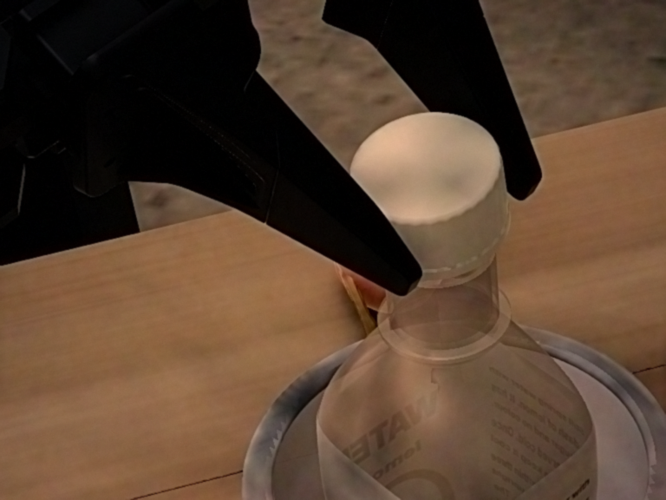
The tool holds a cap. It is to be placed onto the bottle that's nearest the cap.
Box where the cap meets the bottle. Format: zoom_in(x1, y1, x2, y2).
zoom_in(300, 80, 540, 320)
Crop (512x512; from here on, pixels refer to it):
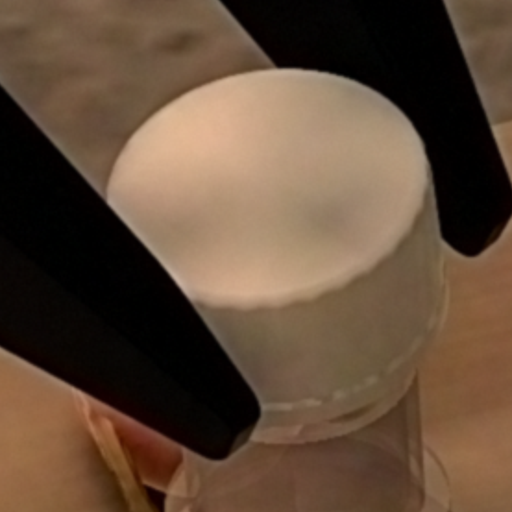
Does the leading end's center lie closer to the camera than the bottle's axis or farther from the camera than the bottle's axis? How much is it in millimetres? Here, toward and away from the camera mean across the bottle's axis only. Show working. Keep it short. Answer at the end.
Leading end at [289, 308], bottle at [294, 363]
Gap along the axis ≈ 4.3 mm
Pushed straight on, it lands at [292, 341]
Its miss has a component of 22.7 px farther from the camera
Scale that way ≈ 6.15 px/mm
Offset = 22.7 / 6.15 = 3.7 mm
Final answer: farther, 3.7 mm
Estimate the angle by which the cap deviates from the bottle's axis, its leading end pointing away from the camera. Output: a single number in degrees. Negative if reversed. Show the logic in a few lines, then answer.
Leading end at [289, 308]
10 mm back along its center line: [276, 241]
If it were straight, that would be at [282, 229]
The difference has a component of 9.6 px closer to the camera
At about 6.03 px/mm, that's 9.6 / 6.03 = 1.6 mm
Its back end leans asin(1.6 / 10) = 9° that way, so its leading end points farther from the camera
Final answer: +9
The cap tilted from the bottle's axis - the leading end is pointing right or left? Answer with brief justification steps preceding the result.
Leading end at [289, 308]
10 mm back along its center line: [276, 241]
If it were straight, that would be at [282, 229]
The difference has a component of 6.7 px left
At about 10.04 px/mm, that's 6.7 / 10.04 = 0.7 mm
Its back end leans asin(0.7 / 10) = 4° that way, so its leading end points right
Final answer: right
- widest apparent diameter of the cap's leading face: 318 px
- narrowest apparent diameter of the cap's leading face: 232 px
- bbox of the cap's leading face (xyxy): [132, 193, 449, 430]
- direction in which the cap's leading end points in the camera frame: [0.18, 0.66, 0.73]
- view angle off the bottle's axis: 51°
